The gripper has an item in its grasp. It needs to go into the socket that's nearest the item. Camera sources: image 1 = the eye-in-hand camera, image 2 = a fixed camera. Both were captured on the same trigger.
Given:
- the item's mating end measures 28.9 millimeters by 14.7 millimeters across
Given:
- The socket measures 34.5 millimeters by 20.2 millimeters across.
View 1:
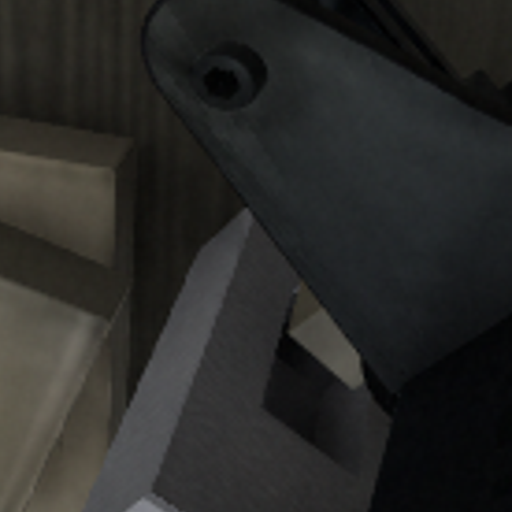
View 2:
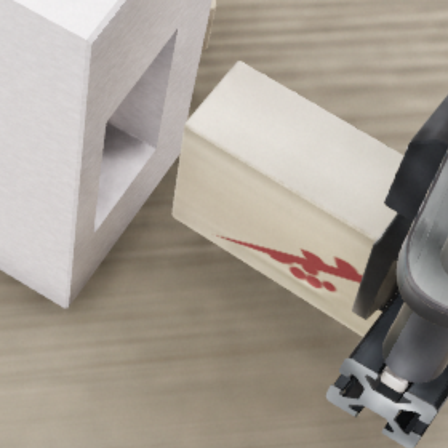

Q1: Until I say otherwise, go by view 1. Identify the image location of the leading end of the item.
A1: (331, 309)

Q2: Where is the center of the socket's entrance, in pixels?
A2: (324, 375)

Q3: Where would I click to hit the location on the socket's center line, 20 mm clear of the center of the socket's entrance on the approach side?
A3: (409, 307)

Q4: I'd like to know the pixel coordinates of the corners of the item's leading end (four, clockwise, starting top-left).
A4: (312, 234), (369, 287), (352, 392), (285, 334)

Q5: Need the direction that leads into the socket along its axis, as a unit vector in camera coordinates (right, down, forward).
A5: [-0.74, 0.59, 0.31]

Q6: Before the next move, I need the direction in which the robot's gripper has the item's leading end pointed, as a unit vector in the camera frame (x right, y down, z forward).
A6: [-0.79, 0.54, 0.31]

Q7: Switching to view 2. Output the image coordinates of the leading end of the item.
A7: (202, 141)

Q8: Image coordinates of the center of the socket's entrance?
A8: (133, 136)

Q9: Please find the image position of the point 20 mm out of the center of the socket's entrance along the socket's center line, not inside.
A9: (242, 197)

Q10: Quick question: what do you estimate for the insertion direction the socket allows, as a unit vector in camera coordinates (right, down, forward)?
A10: [-0.83, -0.51, 0.24]

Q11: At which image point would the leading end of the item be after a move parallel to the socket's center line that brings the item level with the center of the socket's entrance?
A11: (155, 115)

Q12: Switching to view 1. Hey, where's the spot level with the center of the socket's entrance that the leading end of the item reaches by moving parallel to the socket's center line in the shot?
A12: (295, 339)

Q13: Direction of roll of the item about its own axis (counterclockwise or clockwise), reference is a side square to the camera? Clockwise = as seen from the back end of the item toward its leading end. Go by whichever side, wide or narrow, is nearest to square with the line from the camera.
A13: Counterclockwise

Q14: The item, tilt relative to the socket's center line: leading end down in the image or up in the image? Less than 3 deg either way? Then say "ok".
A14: Up
